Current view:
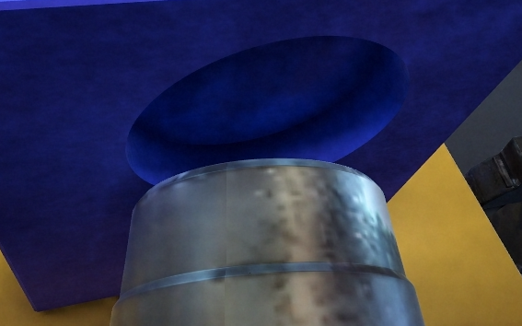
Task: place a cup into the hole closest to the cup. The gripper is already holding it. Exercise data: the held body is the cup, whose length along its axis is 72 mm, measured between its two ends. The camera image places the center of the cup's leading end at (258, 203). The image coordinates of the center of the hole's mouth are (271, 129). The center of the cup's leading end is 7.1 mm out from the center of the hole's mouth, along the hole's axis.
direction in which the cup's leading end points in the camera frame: [-0.06, -0.88, 0.46]
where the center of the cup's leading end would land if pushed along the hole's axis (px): (249, 171)
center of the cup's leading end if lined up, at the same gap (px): (281, 165)

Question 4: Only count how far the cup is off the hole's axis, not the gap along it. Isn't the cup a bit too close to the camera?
No

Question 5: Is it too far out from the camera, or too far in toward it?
Too far out from the camera, 15.5 mm.

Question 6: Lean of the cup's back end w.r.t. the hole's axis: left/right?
left

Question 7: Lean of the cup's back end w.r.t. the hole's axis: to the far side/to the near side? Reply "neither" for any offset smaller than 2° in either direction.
neither

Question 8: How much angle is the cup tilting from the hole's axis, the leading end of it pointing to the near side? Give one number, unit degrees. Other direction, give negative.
1
